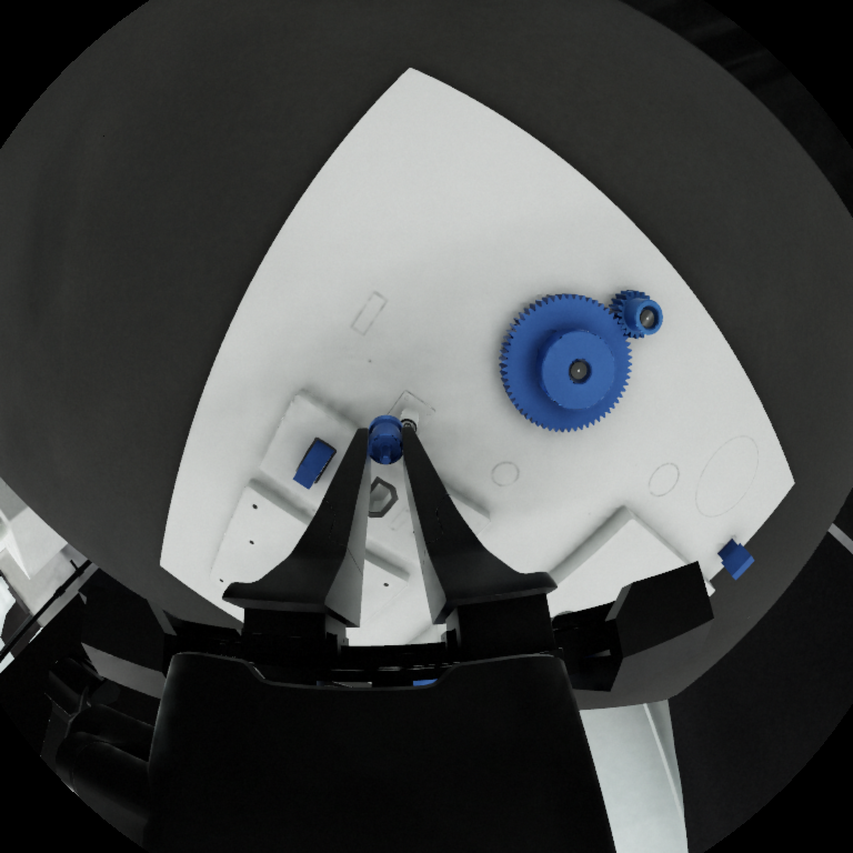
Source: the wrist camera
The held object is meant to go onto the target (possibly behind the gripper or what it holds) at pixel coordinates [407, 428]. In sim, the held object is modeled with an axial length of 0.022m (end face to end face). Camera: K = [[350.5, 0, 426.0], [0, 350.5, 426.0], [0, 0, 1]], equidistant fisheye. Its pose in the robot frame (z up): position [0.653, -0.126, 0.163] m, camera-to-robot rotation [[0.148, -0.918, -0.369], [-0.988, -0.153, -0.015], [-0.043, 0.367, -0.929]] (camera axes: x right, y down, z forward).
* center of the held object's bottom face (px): x=386, y=430
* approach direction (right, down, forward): [0.04, -0.37, 0.93]
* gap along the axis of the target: 5.6 mm
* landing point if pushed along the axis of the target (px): x=388, y=425
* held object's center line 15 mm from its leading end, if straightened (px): x=380, y=445
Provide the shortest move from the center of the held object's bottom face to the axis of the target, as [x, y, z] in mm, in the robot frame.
[0.0, -8.1, 0.0]
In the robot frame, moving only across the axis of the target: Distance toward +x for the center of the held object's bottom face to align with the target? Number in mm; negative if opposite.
0.0
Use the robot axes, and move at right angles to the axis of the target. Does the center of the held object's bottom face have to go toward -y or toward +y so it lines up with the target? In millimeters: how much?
8.1 mm -y
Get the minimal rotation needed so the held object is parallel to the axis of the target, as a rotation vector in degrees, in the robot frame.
[-8, 6, 0]
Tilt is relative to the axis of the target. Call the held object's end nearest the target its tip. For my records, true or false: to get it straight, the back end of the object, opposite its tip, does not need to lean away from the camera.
True
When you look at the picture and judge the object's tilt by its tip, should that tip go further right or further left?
The tip should go further right.
